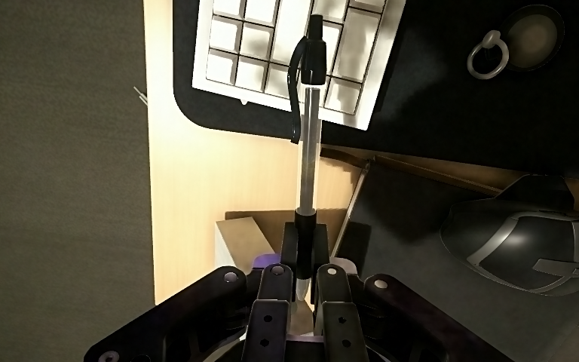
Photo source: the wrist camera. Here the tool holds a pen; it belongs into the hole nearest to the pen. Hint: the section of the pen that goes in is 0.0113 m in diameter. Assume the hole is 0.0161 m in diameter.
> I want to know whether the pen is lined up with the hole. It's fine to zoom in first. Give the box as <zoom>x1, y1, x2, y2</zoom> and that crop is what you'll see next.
<zoom>240, 232, 370, 362</zoom>
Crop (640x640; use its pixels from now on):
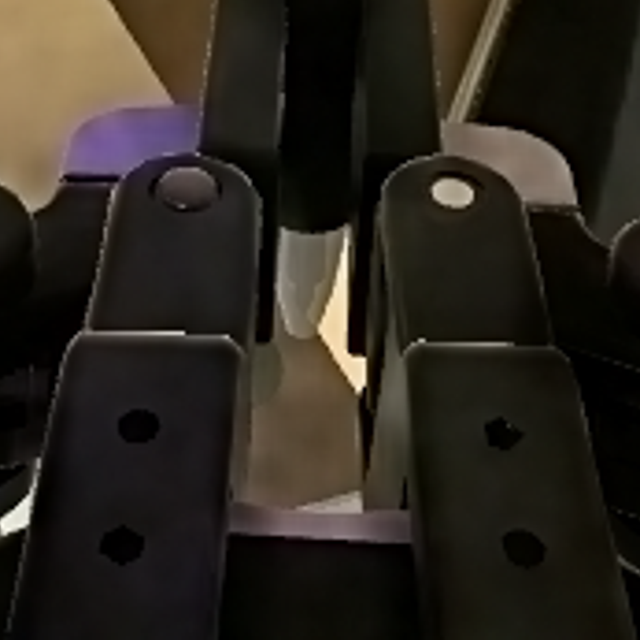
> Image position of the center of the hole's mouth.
(214, 363)
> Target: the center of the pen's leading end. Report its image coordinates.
(302, 327)
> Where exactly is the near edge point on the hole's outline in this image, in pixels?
(206, 416)
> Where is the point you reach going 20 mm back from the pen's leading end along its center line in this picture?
(309, 181)
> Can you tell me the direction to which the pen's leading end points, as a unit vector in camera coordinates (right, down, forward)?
[-0.03, 0.92, 0.39]
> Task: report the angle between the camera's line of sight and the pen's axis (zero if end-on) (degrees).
48.7
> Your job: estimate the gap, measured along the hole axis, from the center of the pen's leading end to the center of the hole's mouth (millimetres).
9
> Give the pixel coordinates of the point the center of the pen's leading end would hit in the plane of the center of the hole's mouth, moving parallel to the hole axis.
(294, 386)
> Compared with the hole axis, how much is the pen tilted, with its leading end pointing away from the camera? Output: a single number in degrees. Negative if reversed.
-0.5
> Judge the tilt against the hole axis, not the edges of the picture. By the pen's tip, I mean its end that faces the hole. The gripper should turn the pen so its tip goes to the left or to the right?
So the tip goes to the left.
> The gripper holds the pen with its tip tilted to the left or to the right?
The tip is tilted to the right.
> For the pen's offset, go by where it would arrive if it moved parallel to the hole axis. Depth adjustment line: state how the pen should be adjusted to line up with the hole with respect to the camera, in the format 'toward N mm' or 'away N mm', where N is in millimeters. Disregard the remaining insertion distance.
away 2 mm
